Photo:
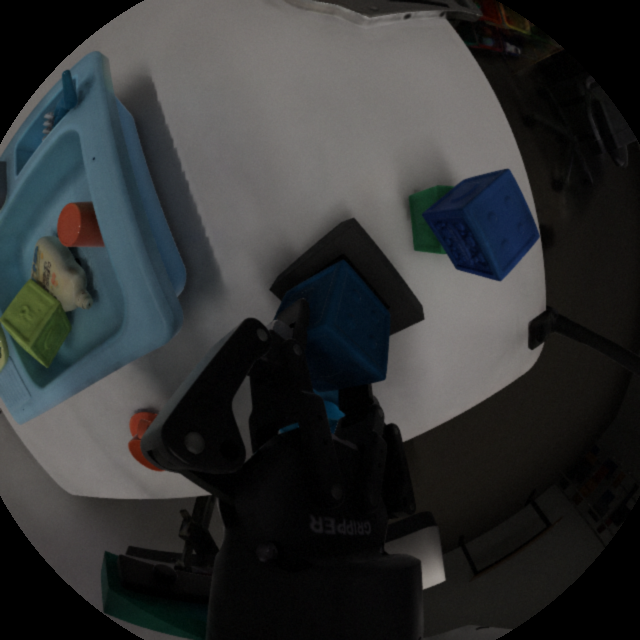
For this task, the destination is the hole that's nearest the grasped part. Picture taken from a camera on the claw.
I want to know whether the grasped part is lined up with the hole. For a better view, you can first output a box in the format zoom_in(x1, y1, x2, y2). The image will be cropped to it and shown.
zoom_in(250, 170, 490, 410)
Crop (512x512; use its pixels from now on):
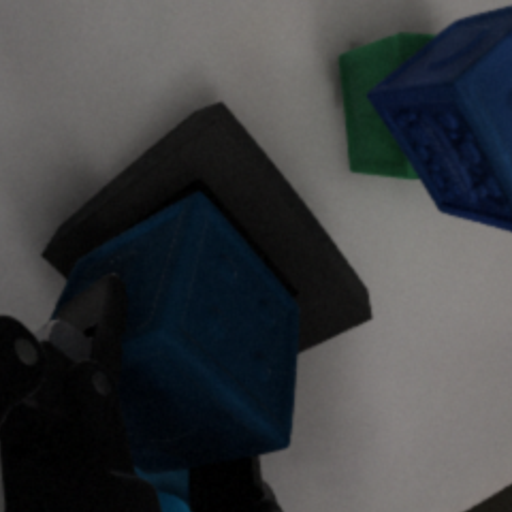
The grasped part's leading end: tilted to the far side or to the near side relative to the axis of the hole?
near side
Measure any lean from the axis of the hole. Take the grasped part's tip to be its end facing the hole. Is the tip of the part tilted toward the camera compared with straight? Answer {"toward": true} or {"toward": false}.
{"toward": true}
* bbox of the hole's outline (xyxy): [83, 176, 300, 354]
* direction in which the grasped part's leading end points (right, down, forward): [0.22, -0.74, 0.63]
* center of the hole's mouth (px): [190, 276]
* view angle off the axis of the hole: 37 deg
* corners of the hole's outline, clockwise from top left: [83, 259], [198, 176], [300, 294], [182, 354]
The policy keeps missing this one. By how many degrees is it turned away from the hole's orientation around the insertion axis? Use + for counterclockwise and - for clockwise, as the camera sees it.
-3°
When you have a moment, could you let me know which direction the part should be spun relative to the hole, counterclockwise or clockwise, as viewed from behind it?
Counterclockwise
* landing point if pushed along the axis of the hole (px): [193, 259]
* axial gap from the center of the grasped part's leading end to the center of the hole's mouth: 12.5 mm
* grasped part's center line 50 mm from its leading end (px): [154, 409]
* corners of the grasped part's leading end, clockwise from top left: [75, 258], [200, 185], [301, 305], [177, 351]
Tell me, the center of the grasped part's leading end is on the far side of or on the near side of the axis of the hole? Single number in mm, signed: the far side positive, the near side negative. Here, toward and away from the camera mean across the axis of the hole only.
-7.2
